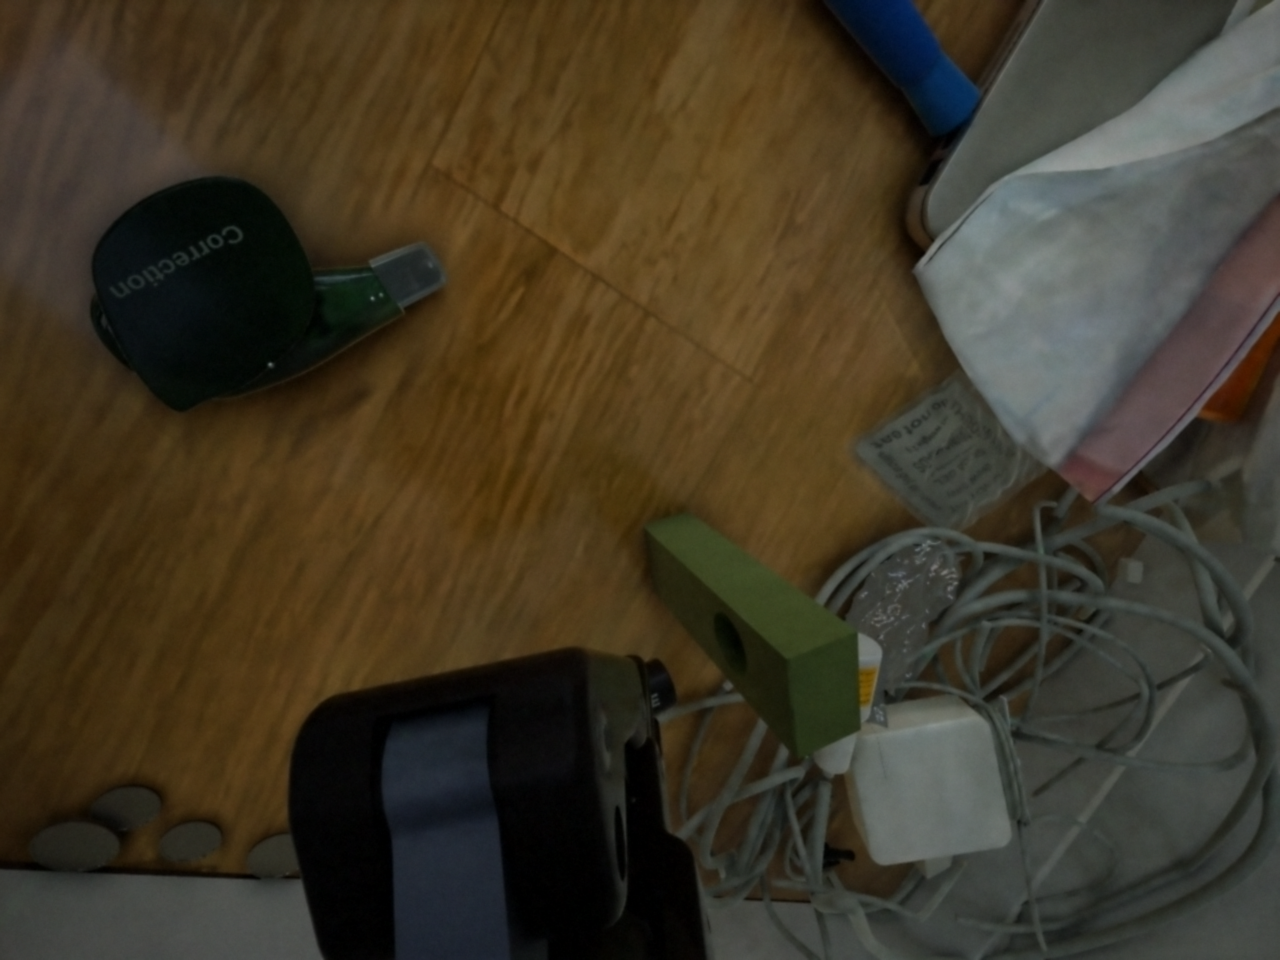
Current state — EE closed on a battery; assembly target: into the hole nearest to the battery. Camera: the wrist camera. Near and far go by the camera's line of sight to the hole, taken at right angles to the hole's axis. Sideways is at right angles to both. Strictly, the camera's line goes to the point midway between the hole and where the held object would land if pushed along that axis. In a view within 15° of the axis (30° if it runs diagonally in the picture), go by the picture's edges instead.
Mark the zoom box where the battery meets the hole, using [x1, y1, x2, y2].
[640, 570, 830, 760]
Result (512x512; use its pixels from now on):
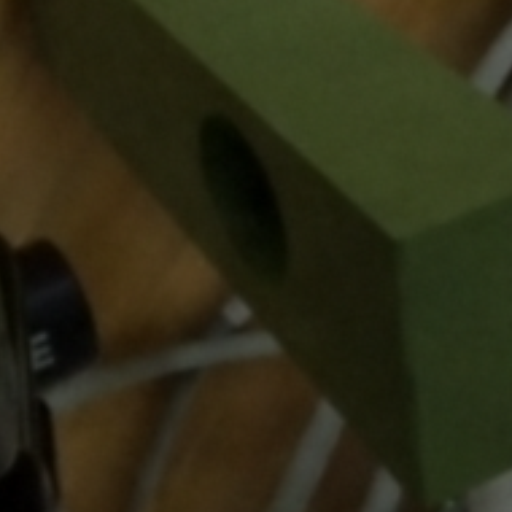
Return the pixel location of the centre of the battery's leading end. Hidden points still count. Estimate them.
(70, 300)
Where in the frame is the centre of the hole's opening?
(241, 198)
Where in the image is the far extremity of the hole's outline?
(215, 209)
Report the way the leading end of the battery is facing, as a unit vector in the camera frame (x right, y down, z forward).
[0.90, -0.29, 0.33]
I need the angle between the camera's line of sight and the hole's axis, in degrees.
70°
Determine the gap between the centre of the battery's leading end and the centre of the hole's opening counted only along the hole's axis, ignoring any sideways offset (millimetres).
23 mm
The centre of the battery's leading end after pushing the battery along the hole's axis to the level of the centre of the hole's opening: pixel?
(266, 224)
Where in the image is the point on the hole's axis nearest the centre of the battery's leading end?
(51, 270)
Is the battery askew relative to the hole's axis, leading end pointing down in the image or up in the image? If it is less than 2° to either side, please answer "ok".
Up
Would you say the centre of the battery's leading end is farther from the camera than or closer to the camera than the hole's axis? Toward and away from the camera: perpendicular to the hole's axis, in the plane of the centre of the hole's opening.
Closer
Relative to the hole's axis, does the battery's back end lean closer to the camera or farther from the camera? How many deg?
Closer, 2°
